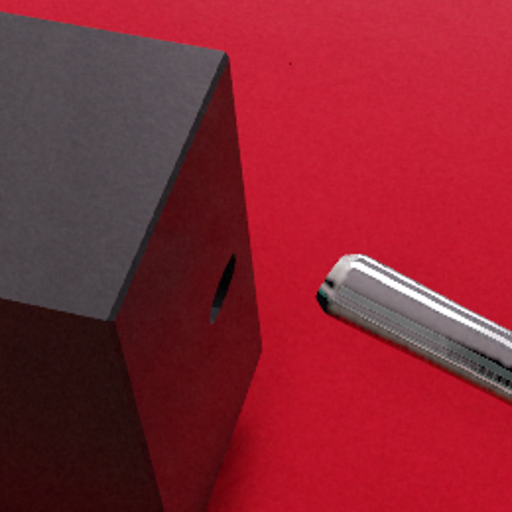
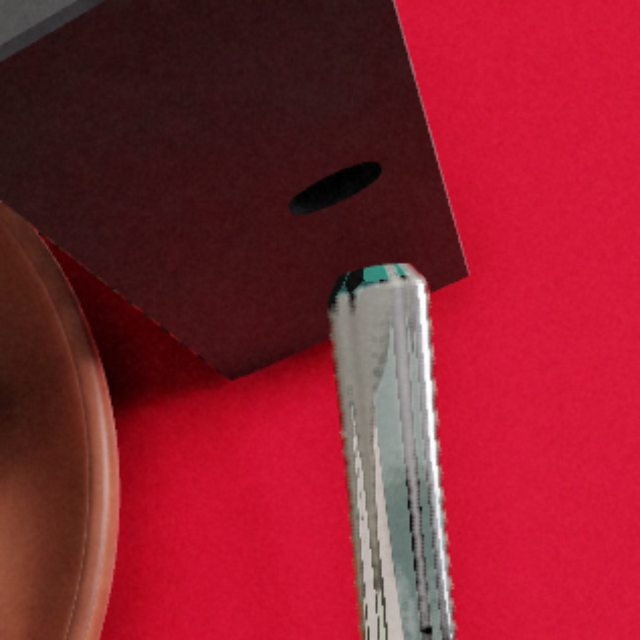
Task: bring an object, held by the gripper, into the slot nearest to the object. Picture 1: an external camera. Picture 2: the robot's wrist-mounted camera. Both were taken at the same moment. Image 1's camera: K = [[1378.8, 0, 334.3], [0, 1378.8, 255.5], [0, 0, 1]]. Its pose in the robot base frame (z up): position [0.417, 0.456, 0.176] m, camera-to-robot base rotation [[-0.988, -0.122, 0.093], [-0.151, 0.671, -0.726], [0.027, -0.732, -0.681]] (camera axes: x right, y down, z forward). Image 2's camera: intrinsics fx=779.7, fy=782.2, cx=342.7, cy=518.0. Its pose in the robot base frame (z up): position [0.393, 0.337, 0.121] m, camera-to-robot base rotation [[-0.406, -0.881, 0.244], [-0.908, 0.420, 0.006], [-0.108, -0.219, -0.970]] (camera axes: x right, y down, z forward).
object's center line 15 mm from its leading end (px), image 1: (428, 327)
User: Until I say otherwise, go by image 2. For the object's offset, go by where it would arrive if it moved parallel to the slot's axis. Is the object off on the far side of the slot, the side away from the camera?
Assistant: No
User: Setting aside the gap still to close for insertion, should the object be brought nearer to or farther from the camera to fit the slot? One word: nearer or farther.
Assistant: farther
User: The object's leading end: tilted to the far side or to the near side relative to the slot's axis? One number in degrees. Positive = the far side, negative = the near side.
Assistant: -6
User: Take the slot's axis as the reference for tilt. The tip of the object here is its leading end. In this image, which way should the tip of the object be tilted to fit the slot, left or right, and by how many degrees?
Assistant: Left, 15 degrees
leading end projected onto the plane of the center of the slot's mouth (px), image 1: (222, 254)
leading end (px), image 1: (330, 276)
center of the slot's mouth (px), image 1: (223, 288)
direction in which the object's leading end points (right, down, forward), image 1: [-0.86, -0.44, 0.26]
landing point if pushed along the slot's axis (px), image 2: (330, 152)
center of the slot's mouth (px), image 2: (335, 188)
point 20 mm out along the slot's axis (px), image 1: (362, 317)
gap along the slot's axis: 15.2 mm
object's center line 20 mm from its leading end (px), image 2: (390, 464)
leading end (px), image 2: (375, 272)
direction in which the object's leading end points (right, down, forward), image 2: [-0.07, -0.99, 0.10]
